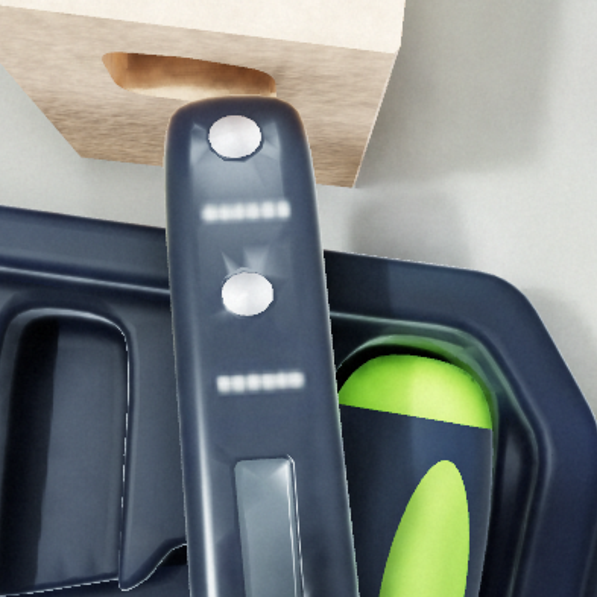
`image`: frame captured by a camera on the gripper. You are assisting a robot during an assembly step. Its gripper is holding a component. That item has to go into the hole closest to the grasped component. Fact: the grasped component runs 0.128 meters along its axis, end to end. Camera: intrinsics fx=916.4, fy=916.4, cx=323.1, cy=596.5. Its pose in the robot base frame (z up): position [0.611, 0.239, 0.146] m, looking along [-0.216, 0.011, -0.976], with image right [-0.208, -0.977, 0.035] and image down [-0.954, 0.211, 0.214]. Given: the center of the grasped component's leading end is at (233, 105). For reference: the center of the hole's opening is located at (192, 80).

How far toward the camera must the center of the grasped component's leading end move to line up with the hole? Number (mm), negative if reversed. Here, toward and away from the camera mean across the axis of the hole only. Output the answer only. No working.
-4.7

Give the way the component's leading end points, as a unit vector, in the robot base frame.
[0.98, -0.13, -0.12]

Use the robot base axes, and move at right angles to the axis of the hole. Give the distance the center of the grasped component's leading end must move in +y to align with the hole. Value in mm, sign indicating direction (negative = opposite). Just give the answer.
4.6

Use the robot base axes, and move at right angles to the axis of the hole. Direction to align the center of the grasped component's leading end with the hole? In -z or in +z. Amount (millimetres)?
-z, 4.2 mm

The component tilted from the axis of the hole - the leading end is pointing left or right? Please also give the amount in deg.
Left, 9 deg

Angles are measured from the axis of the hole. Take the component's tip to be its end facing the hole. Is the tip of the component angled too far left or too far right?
Too far left

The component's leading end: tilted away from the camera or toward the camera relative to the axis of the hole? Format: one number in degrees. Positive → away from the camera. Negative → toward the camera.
8

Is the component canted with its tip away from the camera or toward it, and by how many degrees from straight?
Tip away from the camera, 8°

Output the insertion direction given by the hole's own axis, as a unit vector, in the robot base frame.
[0.95, -0.30, 0.00]

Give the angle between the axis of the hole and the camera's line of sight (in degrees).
74 deg

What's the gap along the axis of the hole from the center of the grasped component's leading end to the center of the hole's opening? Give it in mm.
3.1 mm

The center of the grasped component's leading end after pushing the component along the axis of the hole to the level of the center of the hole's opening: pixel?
(235, 72)
